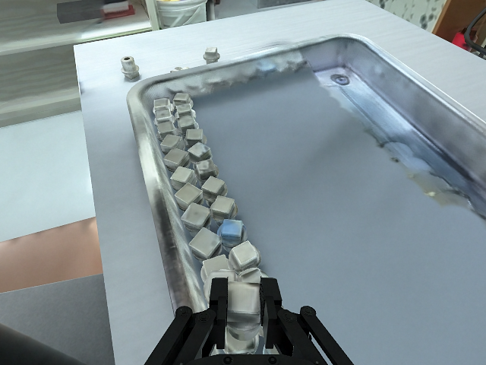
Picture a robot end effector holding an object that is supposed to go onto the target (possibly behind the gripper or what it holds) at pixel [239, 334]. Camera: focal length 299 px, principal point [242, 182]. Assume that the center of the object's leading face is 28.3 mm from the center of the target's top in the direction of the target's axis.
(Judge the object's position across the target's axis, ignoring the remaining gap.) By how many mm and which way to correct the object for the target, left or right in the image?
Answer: 2.9 mm left

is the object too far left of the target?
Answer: no

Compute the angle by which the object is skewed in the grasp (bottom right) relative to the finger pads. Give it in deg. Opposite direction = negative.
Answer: 3

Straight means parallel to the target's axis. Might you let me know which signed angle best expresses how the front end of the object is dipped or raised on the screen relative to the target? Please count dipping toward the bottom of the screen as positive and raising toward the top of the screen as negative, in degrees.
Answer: +15°

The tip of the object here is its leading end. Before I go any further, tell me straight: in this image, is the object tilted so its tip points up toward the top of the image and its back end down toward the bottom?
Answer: No

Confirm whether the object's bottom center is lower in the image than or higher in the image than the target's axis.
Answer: Lower
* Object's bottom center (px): [243, 325]
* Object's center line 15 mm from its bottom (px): [243, 310]
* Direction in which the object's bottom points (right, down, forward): [0.01, 0.83, 0.56]
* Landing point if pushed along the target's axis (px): [243, 337]
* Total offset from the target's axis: 3.4 mm
